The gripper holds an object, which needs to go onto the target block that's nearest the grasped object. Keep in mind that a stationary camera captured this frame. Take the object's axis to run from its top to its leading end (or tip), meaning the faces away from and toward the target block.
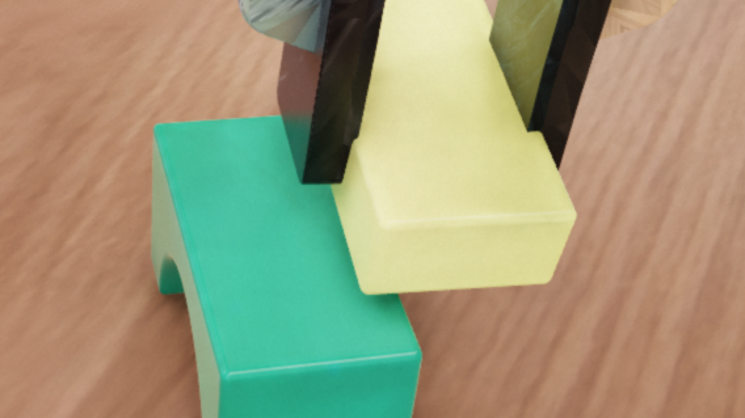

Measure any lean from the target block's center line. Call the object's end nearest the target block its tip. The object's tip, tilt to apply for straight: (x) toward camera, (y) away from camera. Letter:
x
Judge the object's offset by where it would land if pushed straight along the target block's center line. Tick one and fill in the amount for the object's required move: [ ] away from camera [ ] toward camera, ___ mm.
Toward camera, 16.0 mm
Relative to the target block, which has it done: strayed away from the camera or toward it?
away
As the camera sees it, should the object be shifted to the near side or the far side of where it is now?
the near side
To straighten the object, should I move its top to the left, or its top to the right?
Top to the left
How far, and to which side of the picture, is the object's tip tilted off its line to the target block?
3° to the left
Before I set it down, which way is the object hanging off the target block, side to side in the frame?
Right
